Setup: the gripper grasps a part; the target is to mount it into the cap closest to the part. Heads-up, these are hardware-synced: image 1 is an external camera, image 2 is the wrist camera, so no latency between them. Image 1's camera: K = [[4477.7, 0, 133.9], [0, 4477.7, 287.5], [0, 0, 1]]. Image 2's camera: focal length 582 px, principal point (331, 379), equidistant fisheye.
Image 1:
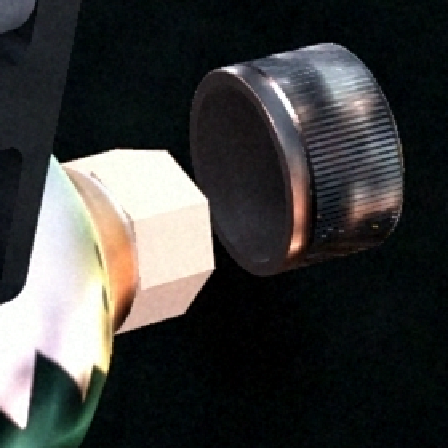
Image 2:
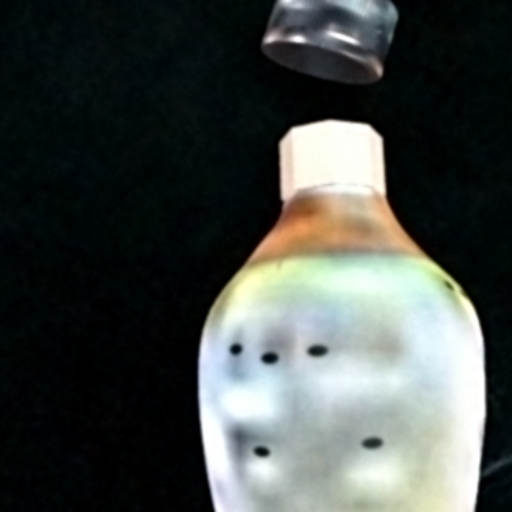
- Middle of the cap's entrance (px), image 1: (241, 173)
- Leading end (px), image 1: (150, 231)
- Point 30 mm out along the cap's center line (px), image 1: (57, 222)
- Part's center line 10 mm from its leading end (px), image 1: (102, 245)
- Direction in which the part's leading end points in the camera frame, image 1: [0.68, -0.21, 0.71]
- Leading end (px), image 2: (330, 139)
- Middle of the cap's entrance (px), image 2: (320, 62)
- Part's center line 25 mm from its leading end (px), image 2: (335, 235)
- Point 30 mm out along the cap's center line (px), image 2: (289, 172)
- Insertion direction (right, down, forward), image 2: [0.26, -0.93, -0.26]
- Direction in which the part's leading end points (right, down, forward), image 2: [-0.04, -1.00, -0.06]
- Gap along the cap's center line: 19.1 mm
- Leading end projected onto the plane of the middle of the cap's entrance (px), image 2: (350, 70)
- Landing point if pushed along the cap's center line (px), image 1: (268, 199)

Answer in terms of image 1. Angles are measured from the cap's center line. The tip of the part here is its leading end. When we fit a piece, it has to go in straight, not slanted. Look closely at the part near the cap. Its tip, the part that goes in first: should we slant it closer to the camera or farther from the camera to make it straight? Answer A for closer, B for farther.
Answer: A

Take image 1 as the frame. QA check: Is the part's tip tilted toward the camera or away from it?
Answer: The tip is tilted 21° away from the camera.

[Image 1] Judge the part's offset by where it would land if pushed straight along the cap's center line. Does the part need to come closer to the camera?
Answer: No.
